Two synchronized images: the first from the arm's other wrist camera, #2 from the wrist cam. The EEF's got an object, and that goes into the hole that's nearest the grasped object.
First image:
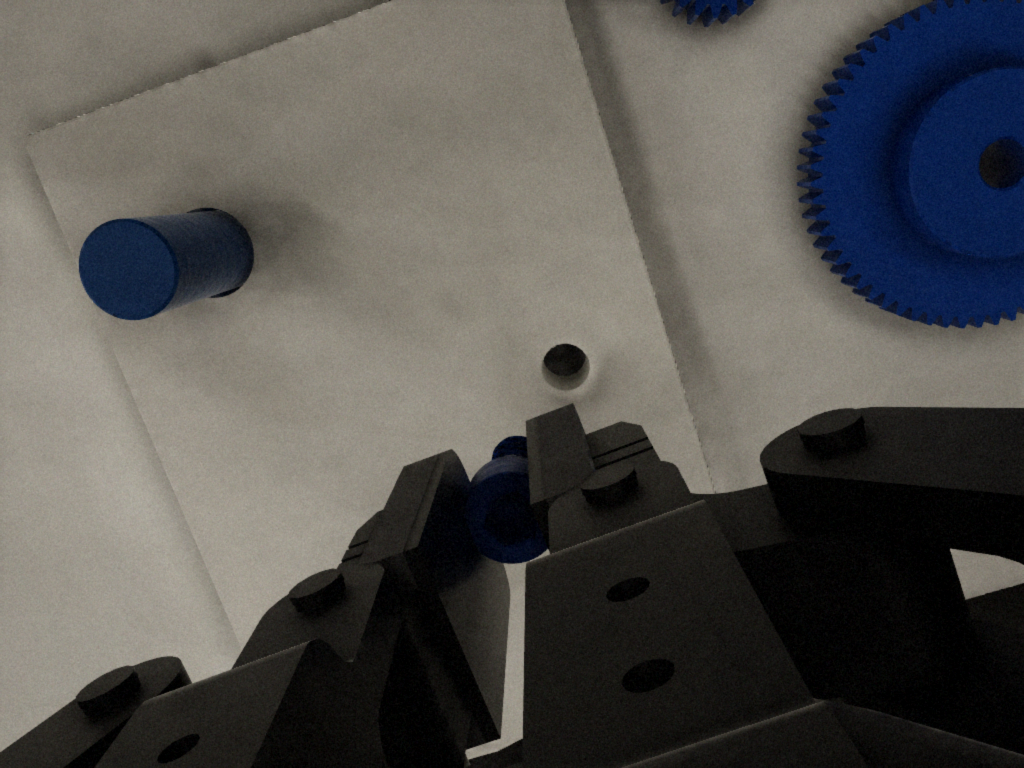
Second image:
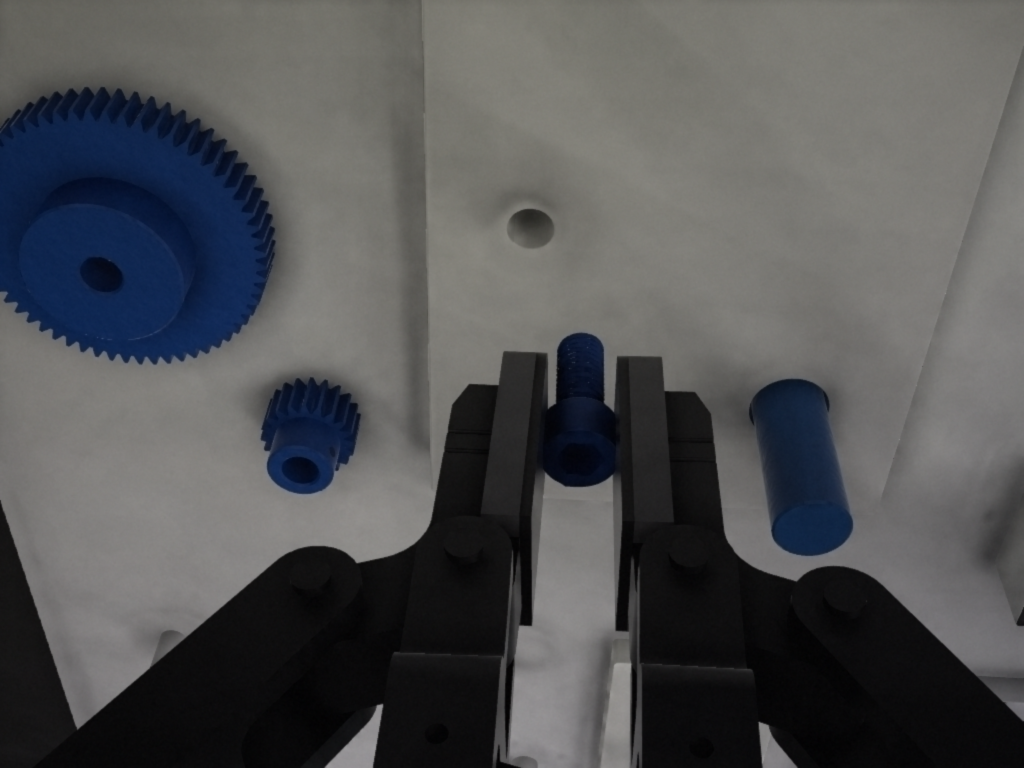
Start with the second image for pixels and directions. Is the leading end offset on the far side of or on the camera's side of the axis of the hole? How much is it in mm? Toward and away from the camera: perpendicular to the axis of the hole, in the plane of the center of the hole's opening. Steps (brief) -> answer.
Leading end at (580, 349), hole at (530, 229)
Gap along the axis ≈ 41.1 mm
Pushed straight in, it lands at (581, 218)
Its miss has a component of 12.9 px towards the camera
Scale that way ≈ 4.4 px/mm
Offset = 12.9 / 4.4 = 2.9 mm
Final answer: Camera's side, 2.9 mm
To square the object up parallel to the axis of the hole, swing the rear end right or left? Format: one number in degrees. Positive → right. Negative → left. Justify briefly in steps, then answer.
Leading end at (580, 349)
20 mm back along its center line: (579, 430)
If it were straight, that would be at (580, 429)
The difference has a component of 0.0 px left
At about 6.47 px/mm, that's 0.0 / 6.47 = 0.0 mm
Its rear end leans asin(0.0 / 20) = 0° that way
Final answer: 0
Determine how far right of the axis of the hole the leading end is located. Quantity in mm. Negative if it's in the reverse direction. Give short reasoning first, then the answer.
Leading end at (580, 349), hole at (530, 229)
Gap along the axis ≈ 41.1 mm
Pushed straight in, it lands at (581, 218)
Its miss has a component of 50.3 px right
Scale that way ≈ 5.16 px/mm
Offset = 50.3 / 5.16 = 9.7 mm
Final answer: 9.7
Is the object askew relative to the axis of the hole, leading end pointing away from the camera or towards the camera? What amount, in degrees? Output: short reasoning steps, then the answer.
If it were straight, the object would be seen about 38° from end-on
It's seen about 39° from end-on
Its rear end leans 39 - 38 = 1° away from the camera, so its leading end points towards the camera
Final answer: Towards, 1 degree
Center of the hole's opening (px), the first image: (565, 367)
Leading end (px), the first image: (517, 458)
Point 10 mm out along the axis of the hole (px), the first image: (566, 377)
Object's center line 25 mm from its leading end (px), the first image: (511, 515)
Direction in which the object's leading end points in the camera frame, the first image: [0.04, -0.20, 0.98]
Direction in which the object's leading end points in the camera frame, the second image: [0.05, -0.65, 0.76]
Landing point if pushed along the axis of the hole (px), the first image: (523, 397)
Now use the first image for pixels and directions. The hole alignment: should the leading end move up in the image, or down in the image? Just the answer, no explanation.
Up
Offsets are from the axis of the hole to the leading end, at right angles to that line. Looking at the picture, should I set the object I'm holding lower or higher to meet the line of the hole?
higher
